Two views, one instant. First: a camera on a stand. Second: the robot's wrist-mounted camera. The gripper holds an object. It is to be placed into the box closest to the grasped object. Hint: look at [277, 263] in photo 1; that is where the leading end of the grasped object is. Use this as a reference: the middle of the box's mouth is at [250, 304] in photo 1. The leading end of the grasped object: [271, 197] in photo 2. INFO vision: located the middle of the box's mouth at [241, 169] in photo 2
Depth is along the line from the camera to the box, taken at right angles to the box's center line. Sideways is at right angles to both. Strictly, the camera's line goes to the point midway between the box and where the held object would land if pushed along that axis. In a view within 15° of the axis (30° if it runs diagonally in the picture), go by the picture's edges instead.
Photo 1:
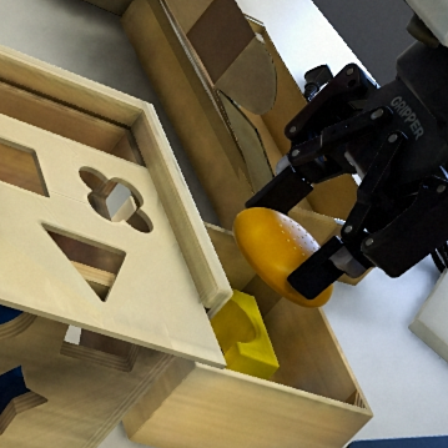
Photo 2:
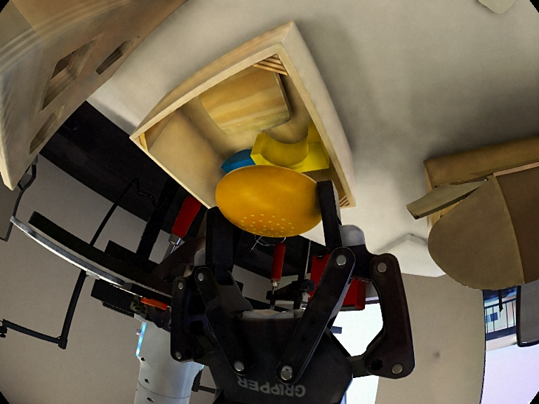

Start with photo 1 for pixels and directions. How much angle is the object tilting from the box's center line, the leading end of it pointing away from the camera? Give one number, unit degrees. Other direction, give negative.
-3
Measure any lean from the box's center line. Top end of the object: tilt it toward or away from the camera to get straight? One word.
toward
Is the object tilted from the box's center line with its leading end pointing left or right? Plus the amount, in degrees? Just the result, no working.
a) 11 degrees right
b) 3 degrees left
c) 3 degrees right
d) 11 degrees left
b
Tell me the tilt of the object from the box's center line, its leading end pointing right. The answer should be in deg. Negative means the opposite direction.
-3
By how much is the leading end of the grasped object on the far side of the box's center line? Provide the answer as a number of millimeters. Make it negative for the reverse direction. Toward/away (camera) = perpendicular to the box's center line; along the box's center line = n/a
+24.4
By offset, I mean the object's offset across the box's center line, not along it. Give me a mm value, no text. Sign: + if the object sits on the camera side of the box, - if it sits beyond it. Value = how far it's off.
-24.4
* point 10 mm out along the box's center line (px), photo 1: [261, 292]
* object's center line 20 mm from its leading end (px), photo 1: [300, 240]
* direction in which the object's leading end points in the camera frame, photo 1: [-0.62, 0.67, 0.41]
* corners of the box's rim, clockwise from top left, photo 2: [134, 139], [276, 53], [350, 204], [227, 222]
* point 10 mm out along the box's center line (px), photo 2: [237, 180]
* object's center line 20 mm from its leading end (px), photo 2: [267, 225]
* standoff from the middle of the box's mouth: 18.6 mm
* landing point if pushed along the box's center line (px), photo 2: [276, 176]
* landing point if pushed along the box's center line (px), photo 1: [257, 284]
